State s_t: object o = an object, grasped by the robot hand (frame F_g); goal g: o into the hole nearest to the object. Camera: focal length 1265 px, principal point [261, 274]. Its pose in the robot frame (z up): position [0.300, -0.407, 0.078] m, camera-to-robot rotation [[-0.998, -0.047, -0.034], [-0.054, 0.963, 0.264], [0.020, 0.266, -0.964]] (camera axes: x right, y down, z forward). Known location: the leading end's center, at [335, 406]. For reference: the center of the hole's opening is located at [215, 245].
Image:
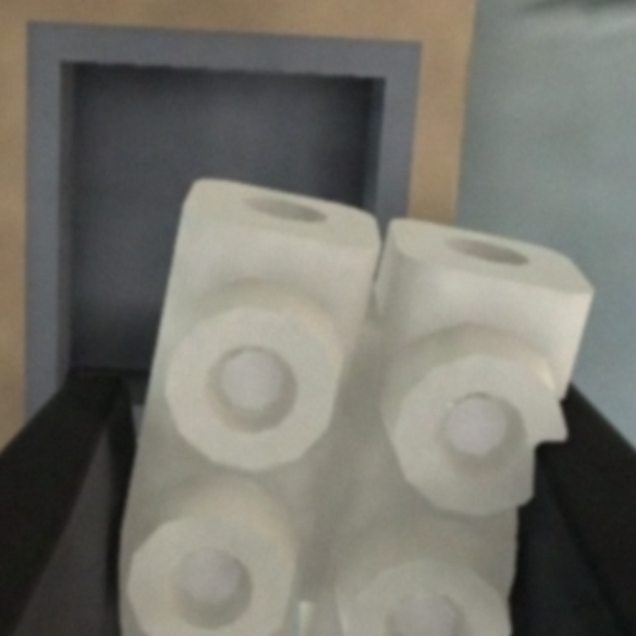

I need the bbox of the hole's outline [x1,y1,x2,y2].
[56, 60, 386, 415]
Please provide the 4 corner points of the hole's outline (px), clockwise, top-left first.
[60, 60], [386, 77], [359, 415], [56, 402]
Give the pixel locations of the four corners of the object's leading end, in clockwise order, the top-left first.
[201, 175], [558, 249], [458, 619], [128, 552]
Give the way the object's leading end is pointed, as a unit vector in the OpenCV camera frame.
[0.04, -0.25, 0.97]
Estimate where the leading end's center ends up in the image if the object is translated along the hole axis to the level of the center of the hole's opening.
[309, 284]
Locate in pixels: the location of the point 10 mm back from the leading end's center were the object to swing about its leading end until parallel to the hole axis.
[350, 479]
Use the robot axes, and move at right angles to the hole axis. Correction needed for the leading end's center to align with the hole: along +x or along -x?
+x
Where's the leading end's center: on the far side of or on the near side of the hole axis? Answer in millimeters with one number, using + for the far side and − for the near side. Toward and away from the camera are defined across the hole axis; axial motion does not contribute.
4
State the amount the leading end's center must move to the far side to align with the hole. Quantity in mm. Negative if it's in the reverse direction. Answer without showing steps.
-4
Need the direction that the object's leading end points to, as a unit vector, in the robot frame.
[-0.06, 0.01, -1.00]
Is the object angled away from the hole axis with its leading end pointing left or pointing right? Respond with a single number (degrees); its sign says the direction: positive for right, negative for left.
3.3
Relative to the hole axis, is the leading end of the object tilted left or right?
right
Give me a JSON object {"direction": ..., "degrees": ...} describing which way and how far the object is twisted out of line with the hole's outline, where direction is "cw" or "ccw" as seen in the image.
{"direction": "cw", "degrees": 8.4}
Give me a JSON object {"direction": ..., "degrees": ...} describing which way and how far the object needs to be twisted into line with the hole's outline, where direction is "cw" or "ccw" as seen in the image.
{"direction": "ccw", "degrees": 8.4}
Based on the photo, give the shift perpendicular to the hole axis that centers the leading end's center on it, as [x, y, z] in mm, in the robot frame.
[7.5, -2.8, 0.0]
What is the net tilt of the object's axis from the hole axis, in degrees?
3.5°
